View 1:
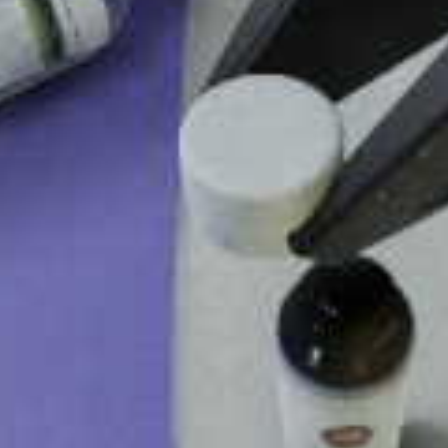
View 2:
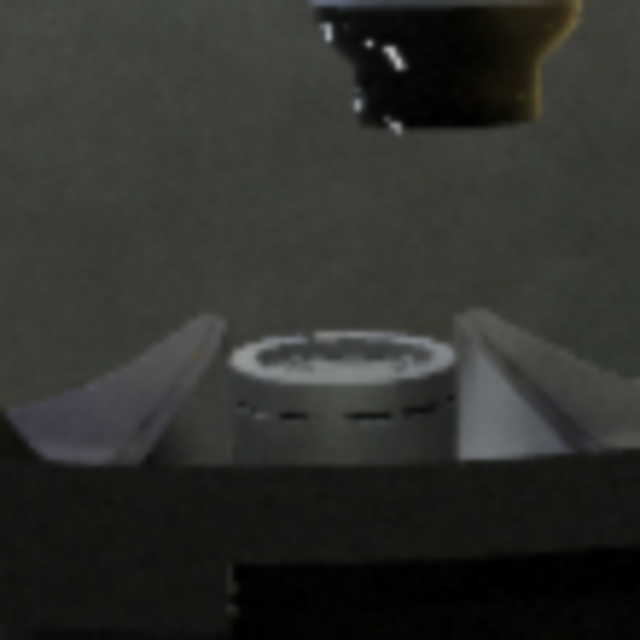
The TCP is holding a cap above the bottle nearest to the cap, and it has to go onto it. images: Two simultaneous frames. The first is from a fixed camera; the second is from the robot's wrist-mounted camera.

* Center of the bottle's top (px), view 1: [347, 295]
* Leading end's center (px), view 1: [264, 195]
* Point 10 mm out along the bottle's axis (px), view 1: [349, 260]
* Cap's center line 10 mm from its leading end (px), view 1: [261, 148]
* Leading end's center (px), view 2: [343, 356]
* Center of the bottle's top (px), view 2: [448, 119]
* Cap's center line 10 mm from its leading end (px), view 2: [344, 455]
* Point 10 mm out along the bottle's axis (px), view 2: [449, 228]
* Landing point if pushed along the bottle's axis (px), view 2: [342, 113]
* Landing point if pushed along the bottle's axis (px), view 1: [271, 287]
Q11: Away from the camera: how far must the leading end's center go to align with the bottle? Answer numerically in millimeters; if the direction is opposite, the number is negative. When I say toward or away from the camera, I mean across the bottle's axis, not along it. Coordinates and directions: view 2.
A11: -8
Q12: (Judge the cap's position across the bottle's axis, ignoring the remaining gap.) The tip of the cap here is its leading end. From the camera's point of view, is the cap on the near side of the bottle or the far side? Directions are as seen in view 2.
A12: The far side.
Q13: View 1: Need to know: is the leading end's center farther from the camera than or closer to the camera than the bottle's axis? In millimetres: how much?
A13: Farther, 2 mm
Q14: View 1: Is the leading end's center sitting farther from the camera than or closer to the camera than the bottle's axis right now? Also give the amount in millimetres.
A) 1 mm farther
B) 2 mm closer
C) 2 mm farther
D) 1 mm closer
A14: C
